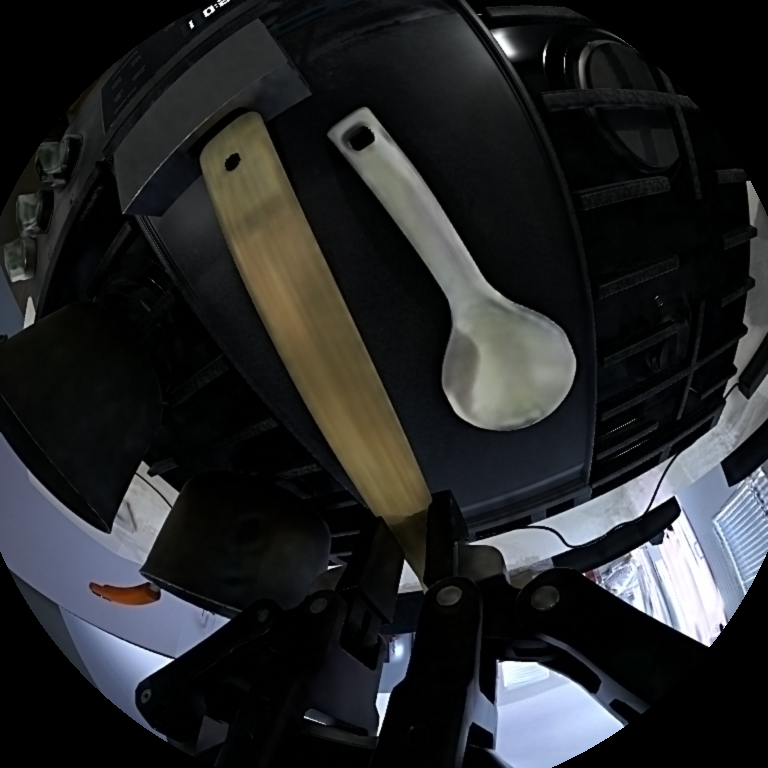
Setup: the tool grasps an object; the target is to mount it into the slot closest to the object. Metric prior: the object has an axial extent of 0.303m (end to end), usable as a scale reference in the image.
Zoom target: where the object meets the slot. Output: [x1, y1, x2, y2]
[30, 40, 370, 380]
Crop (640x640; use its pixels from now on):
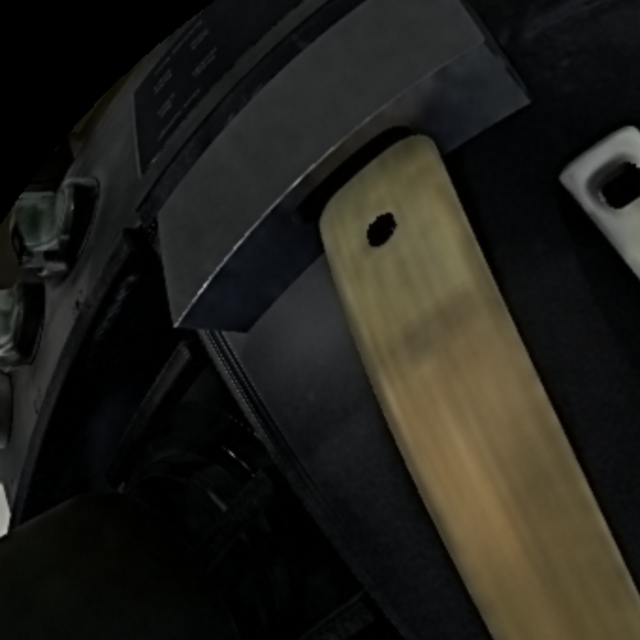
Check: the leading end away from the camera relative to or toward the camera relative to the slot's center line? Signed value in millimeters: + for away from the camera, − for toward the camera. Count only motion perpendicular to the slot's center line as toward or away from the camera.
0.2
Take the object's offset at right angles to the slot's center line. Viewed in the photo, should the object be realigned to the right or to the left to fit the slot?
Left
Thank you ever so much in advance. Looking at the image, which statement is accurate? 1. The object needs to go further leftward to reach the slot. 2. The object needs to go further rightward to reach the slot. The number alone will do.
1
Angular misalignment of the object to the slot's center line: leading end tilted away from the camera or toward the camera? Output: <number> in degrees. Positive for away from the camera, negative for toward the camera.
4
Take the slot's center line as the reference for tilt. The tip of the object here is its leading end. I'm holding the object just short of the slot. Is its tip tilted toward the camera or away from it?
Away from the camera.
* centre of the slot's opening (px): (348, 175)
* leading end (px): (369, 175)
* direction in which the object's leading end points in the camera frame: [-0.43, -0.89, -0.18]
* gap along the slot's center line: 2.4 mm
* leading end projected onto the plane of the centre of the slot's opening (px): (366, 167)
